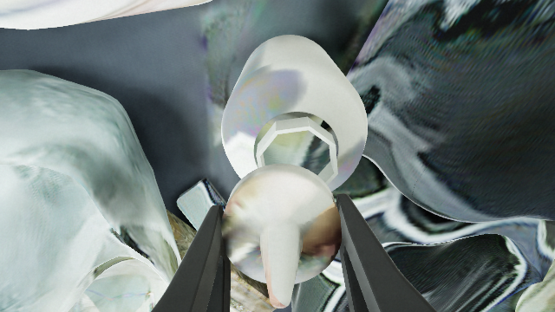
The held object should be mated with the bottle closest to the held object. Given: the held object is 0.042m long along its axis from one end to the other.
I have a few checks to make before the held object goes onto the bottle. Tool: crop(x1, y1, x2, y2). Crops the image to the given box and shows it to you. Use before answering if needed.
crop(170, 52, 430, 312)
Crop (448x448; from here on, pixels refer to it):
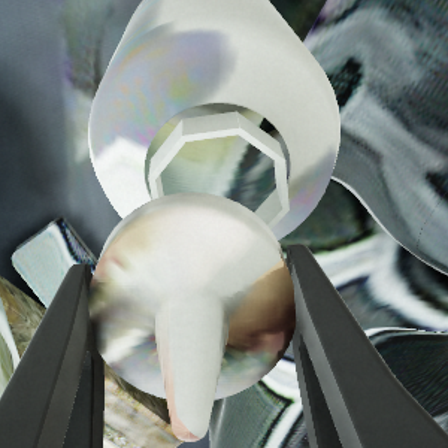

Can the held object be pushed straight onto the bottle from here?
Not yet. Tilt the held object's rear end 8° to the far side, pivoting on its leading end. Shift the held object 7.0 mm right and 9.1 mm to the near side. Then push it straight on.
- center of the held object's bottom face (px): (192,279)
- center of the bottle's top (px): (220,194)
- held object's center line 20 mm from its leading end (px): (191,337)
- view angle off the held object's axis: 28°
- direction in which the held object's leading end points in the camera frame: [0.02, -0.31, 0.95]
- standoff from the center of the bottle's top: 17.7 mm
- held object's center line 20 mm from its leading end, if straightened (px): (193,351)
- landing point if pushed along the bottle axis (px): (191,232)
